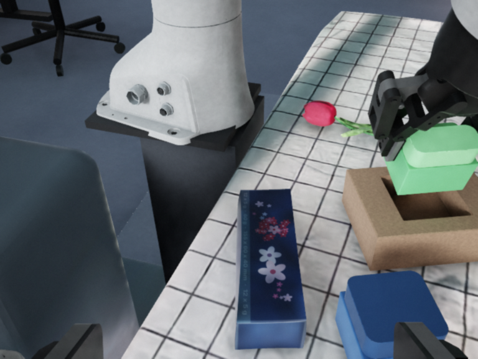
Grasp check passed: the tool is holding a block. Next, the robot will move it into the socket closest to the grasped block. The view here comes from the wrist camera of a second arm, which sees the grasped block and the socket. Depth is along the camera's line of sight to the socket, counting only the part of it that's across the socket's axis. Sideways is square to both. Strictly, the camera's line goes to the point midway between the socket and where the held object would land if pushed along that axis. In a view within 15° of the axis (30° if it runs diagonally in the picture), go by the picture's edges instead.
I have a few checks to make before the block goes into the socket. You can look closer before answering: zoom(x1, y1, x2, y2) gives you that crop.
zoom(288, 80, 478, 270)
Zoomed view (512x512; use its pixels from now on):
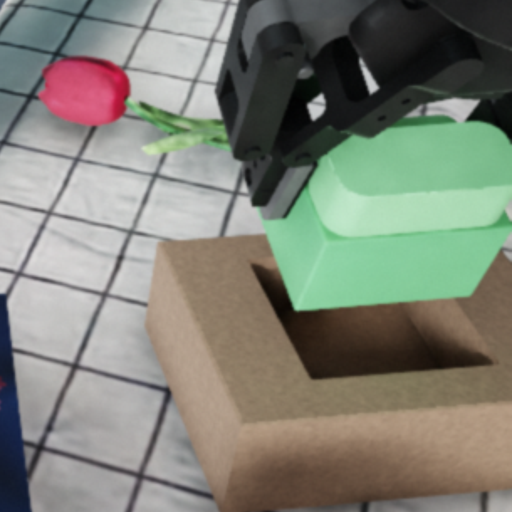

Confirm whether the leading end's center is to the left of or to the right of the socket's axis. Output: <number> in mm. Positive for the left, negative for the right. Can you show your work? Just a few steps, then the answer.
Leading end at (353, 233), socket at (367, 309)
Gap along the axis ≈ 26.3 mm
Pushed straight in, it lands at (337, 290)
Its miss has a component of 33.3 px to the left
Scale that way ≈ 2.92 px/mm
Offset = 33.3 / 2.92 = 11.4 mm
=> 11.4

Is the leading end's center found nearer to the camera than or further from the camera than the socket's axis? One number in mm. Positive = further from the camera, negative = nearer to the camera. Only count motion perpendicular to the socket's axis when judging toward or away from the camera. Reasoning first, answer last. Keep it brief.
Leading end at (353, 233), socket at (367, 309)
Gap along the axis ≈ 26.3 mm
Pushed straight in, it lands at (337, 290)
Its miss has a component of 10.6 px further from the camera
Scale that way ≈ 1.67 px/mm
Offset = 10.6 / 1.67 = 6.3 mm
=> 6.3

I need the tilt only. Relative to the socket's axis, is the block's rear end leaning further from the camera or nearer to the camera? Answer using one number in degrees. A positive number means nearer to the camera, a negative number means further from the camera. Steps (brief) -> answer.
Leading end at (353, 233)
50 mm back along its center line: (399, 137)
If it were straight, that would be at (386, 113)
The difference has a component of 16.4 px nearer to the camera
At about 1.56 px/mm, that's 16.4 / 1.56 = 10.5 mm
Its rear end leans asin(10.5 / 50) = 12° that way, so its leading end points further from the camera
=> 12

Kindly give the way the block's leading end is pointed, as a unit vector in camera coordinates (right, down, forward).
[0.00, 0.61, 0.79]

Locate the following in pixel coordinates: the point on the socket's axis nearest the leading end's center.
(384, 251)

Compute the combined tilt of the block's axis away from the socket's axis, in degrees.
14°
